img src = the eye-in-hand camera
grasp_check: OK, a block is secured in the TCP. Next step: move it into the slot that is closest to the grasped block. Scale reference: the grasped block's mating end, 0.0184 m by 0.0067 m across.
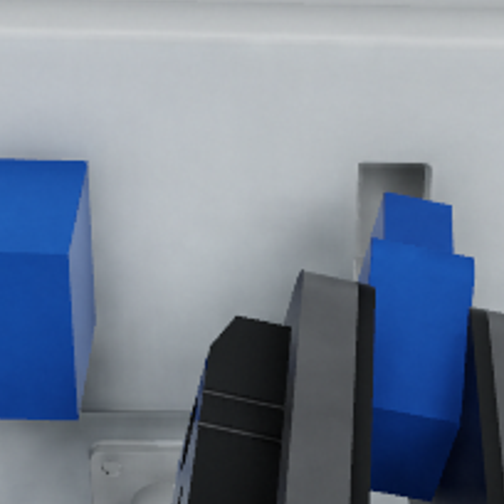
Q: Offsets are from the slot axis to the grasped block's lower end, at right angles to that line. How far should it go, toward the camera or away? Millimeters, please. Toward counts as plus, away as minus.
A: -5.0 mm
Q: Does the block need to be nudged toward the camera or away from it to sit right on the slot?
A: Away from it
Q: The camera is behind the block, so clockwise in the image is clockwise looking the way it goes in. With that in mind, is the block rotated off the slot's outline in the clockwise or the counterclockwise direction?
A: It's rotated off in the clockwise direction.
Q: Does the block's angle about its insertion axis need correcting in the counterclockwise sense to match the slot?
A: Yes.
